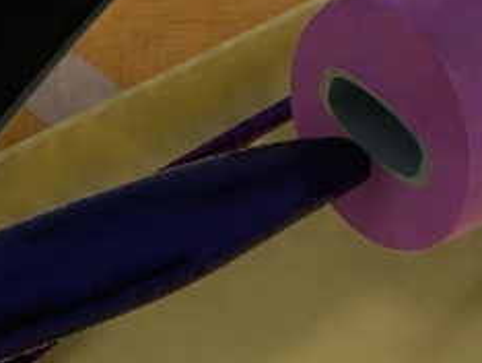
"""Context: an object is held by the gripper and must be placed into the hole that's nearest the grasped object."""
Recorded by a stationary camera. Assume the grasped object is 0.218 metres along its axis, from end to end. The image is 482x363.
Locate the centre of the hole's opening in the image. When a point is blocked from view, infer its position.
(373, 126)
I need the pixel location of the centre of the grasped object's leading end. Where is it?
(364, 153)
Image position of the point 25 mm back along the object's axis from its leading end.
(217, 209)
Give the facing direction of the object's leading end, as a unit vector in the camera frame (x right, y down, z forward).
[0.80, -0.27, 0.54]
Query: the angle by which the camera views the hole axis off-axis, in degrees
51
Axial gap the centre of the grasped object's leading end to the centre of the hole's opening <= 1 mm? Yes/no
yes
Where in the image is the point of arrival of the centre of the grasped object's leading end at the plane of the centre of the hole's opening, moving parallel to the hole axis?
(366, 153)
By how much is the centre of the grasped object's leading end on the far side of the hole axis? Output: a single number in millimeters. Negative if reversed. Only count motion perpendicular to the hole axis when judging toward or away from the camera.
+3.6
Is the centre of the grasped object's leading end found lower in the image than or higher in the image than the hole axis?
lower
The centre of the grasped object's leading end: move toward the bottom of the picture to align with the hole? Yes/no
no
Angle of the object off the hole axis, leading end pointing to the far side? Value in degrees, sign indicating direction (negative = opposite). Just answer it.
-3
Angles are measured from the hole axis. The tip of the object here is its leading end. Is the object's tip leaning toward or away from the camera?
It's leaning toward the camera.
